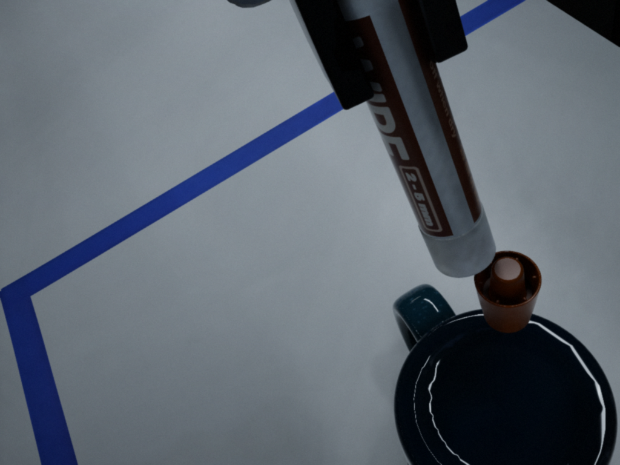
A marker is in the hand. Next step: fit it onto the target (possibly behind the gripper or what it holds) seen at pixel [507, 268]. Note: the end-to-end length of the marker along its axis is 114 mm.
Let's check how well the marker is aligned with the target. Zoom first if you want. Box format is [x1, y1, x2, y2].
[370, 170, 560, 360]
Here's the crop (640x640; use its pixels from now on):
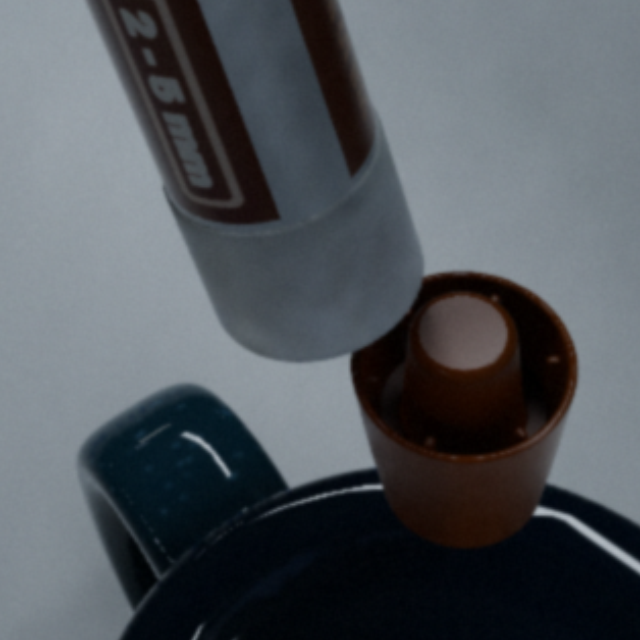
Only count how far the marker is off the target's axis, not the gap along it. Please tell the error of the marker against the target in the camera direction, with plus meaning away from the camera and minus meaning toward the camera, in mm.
+3.3 mm
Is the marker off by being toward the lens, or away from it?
Away from the lens, 3.3 mm.
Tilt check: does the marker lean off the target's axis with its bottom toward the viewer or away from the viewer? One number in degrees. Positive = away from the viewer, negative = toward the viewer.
-11.3
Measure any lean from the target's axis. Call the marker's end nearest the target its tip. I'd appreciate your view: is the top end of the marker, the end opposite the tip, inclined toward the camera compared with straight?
No
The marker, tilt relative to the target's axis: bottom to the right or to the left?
right
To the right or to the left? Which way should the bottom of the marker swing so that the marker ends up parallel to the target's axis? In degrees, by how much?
left, 10.3°
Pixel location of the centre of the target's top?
(462,332)
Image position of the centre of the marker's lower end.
(318,281)
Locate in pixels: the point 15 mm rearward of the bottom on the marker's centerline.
(272,161)
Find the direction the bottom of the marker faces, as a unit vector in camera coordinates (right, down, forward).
[0.40, 0.67, 0.63]
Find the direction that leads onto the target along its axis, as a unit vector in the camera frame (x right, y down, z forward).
[0.25, 0.53, 0.81]
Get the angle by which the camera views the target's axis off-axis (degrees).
28.9°
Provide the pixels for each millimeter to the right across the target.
12.5
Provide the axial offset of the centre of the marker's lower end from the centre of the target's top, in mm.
3.8 mm
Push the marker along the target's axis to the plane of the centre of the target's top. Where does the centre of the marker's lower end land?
(320,303)
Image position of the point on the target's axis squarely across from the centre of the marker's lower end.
(463,310)
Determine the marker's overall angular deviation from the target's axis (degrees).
15.3°
